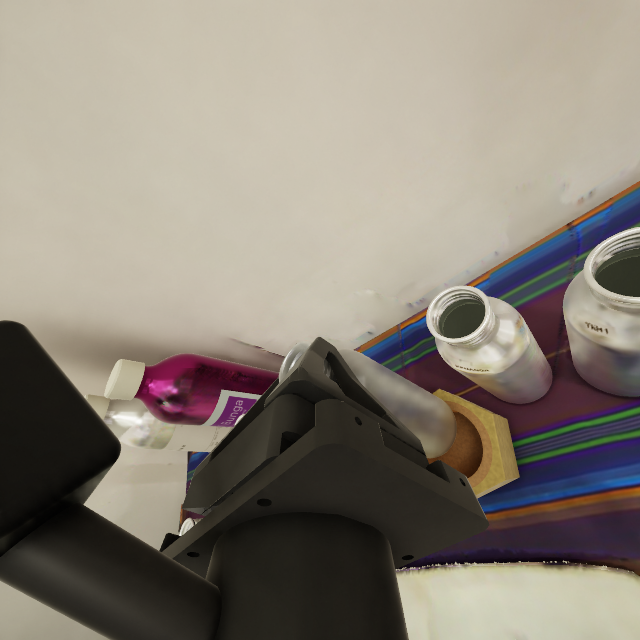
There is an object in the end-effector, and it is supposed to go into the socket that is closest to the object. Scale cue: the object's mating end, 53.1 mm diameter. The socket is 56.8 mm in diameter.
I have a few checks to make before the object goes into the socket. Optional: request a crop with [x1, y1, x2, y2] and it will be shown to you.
[380, 360, 550, 530]
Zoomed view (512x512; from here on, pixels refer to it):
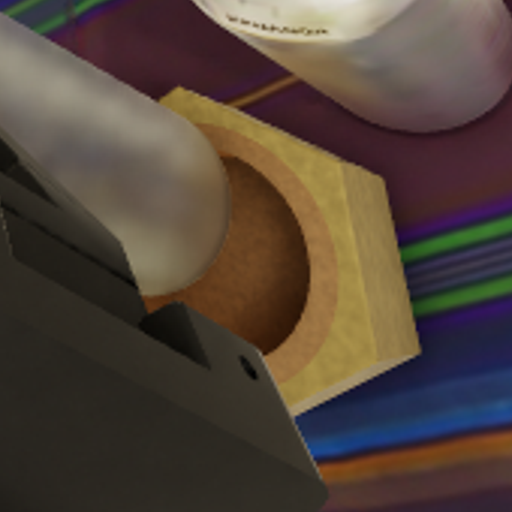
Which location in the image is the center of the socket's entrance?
(197, 249)
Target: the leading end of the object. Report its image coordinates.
(143, 197)
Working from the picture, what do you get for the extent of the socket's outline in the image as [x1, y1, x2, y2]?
[102, 144, 309, 365]
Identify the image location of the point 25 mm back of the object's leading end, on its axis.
(96, 177)
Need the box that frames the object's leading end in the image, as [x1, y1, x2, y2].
[66, 109, 234, 295]
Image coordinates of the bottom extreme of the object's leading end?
(138, 295)
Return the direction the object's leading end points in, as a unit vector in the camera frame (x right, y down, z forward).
[0.74, 0.43, 0.52]
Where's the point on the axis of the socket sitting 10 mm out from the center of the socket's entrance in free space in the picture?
(183, 247)
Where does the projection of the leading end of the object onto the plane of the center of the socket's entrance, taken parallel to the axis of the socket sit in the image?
(153, 199)
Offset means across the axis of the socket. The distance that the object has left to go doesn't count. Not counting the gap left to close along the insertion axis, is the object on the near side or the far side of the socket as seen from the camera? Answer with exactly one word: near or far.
far
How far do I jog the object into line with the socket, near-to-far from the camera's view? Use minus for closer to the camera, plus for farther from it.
-12 mm
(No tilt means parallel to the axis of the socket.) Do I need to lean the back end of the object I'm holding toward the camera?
Yes.
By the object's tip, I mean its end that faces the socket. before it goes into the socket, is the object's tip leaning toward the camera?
yes
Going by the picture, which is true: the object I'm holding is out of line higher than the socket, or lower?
higher
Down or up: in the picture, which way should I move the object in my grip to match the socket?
down
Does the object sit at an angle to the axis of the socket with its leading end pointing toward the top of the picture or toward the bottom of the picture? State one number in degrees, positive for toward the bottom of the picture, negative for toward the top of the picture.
+8
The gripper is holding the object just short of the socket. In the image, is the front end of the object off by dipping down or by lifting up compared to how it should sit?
down
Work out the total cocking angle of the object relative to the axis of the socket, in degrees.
9
